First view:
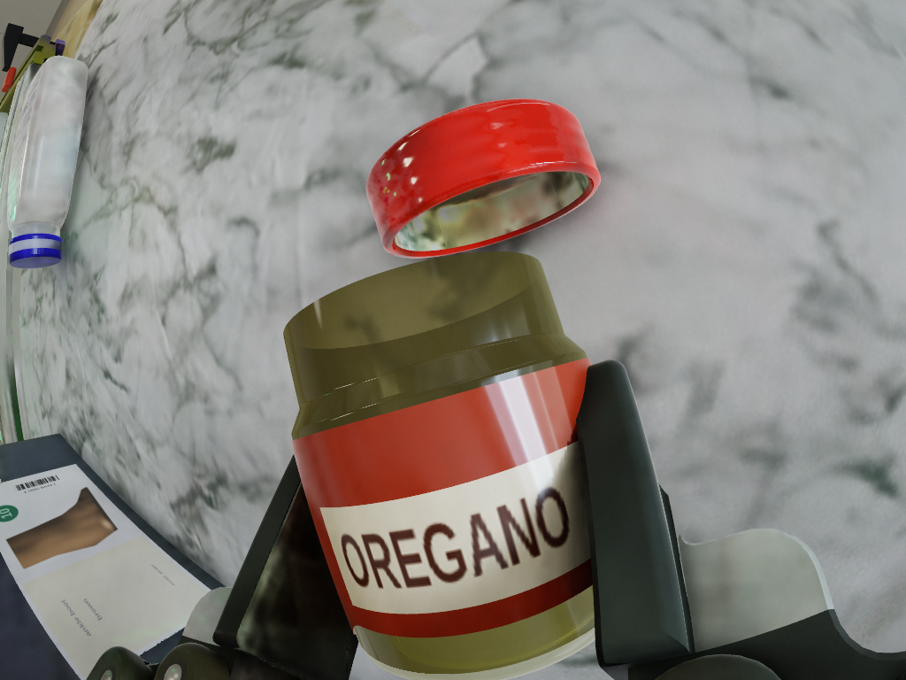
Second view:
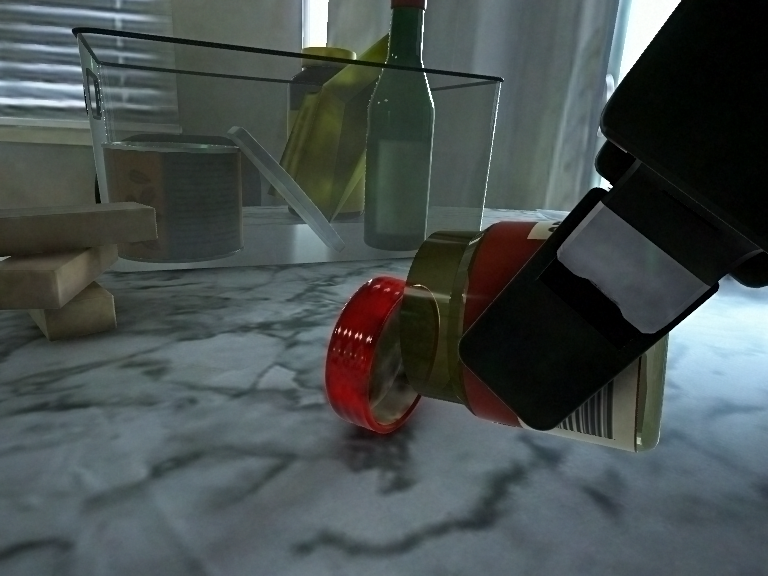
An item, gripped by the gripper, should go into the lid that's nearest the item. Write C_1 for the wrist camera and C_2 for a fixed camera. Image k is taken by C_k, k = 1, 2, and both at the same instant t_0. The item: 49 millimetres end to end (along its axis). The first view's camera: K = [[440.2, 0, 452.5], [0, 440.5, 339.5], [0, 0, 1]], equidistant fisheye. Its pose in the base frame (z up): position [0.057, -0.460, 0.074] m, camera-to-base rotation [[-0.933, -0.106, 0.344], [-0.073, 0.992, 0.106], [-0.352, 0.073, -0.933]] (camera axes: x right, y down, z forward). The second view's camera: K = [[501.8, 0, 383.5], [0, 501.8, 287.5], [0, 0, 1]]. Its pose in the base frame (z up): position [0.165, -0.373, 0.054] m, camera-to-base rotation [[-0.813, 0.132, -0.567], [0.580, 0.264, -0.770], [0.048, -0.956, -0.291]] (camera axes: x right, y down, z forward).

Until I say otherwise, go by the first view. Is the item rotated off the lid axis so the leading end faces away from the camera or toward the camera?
away
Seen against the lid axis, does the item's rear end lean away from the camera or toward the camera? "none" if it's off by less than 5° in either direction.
toward
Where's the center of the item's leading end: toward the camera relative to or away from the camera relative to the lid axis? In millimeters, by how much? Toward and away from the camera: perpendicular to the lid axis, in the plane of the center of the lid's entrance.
16.2 mm toward
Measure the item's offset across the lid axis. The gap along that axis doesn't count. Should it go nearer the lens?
No
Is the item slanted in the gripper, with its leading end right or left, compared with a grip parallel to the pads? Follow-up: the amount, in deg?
0°
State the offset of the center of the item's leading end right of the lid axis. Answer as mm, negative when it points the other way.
-17.4
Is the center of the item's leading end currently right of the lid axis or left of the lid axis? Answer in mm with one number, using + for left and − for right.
17.4
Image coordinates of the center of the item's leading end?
(414, 308)
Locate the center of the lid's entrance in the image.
(494, 218)
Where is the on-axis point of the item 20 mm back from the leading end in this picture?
(450, 436)
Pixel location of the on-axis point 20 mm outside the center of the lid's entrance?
(526, 317)
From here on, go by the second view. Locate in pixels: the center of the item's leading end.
(439, 313)
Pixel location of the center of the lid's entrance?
(406, 359)
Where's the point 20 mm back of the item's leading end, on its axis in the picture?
(521, 322)
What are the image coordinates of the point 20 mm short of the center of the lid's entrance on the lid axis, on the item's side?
(471, 378)
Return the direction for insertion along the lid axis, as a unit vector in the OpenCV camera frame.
[-0.85, -0.19, 0.49]
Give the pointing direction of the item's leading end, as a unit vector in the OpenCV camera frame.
[-0.86, -0.07, 0.50]
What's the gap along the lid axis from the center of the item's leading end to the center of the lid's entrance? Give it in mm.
14.2 mm
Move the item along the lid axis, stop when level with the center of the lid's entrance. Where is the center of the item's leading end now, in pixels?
(389, 301)
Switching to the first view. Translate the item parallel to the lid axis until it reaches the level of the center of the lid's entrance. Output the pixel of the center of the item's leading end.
(389, 223)
